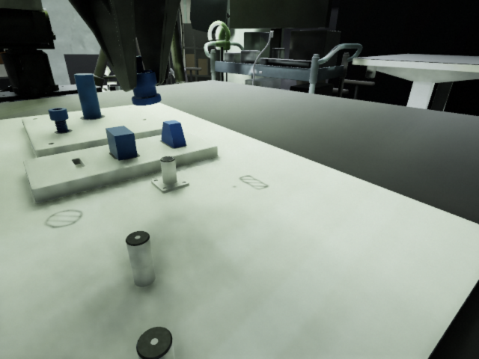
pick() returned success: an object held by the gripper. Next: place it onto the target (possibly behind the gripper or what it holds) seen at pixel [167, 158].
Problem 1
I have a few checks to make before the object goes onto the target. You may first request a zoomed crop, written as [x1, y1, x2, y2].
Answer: [80, 50, 230, 200]
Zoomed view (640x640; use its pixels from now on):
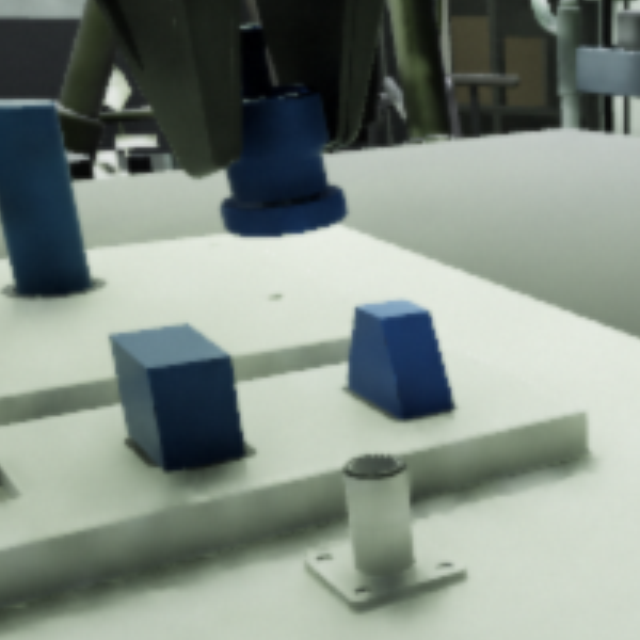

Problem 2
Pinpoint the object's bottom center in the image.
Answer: (287, 223)

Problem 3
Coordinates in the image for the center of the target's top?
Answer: (374, 463)

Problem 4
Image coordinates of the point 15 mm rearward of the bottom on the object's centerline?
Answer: (259, 93)

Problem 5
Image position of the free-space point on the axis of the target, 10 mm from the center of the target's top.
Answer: (367, 393)

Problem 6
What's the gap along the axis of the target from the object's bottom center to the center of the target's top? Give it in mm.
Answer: 33 mm

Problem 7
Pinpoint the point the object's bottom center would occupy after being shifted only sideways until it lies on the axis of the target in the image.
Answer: (349, 219)

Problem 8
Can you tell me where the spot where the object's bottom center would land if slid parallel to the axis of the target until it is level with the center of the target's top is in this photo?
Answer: (318, 472)

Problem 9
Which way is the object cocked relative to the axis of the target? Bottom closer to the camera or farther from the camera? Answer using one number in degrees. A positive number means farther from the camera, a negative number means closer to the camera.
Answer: 1

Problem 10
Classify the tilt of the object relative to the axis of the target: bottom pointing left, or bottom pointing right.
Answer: right

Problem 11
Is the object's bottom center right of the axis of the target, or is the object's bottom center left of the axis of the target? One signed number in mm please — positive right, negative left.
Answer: -7

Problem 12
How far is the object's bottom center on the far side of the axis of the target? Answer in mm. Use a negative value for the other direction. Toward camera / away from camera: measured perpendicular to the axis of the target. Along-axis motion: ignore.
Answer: -1

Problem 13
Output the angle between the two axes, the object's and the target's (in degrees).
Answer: 5
